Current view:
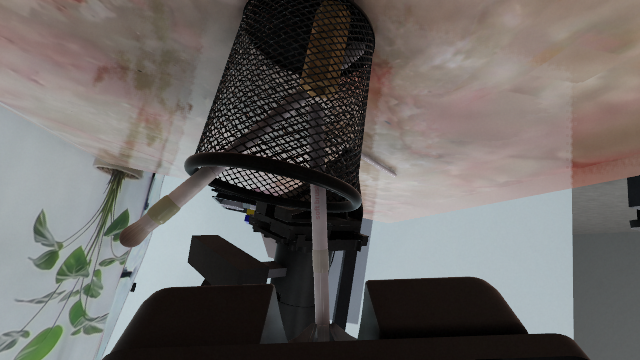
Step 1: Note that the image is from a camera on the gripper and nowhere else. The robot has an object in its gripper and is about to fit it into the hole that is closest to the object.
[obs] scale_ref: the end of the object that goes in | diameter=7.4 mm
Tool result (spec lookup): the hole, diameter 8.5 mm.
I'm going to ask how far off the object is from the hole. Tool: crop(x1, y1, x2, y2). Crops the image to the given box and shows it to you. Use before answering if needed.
crop(250, 50, 370, 170)
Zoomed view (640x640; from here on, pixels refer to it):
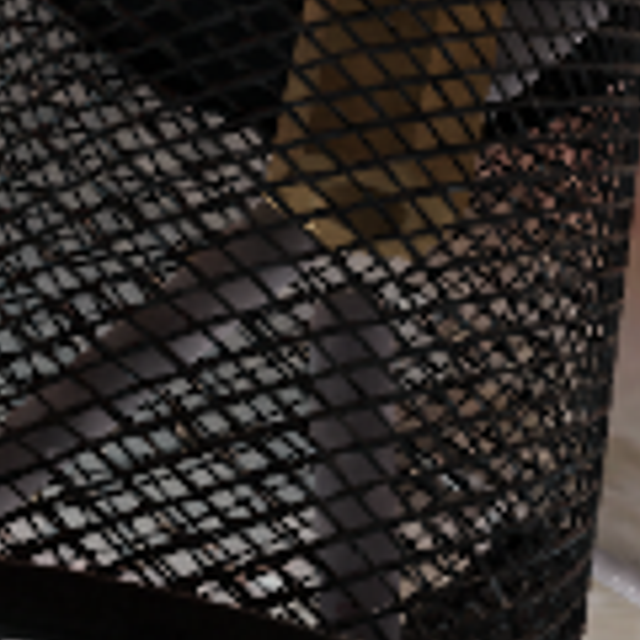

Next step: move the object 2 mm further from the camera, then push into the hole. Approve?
No. Swing the object's tail end 14 deg to the left and 14 deg nearer to the camera, pivoting on its leading end. Then make that move, and guide it straight in.

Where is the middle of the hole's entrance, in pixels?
(362, 209)

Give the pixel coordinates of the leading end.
(349, 289)

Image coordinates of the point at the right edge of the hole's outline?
(408, 220)

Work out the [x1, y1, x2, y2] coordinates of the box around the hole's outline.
[315, 183, 408, 234]

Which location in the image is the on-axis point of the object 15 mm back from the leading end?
(354, 460)

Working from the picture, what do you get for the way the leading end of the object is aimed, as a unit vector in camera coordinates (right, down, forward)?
[-0.03, -1.00, -0.02]

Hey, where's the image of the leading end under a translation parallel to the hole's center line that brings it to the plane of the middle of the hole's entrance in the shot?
(367, 200)
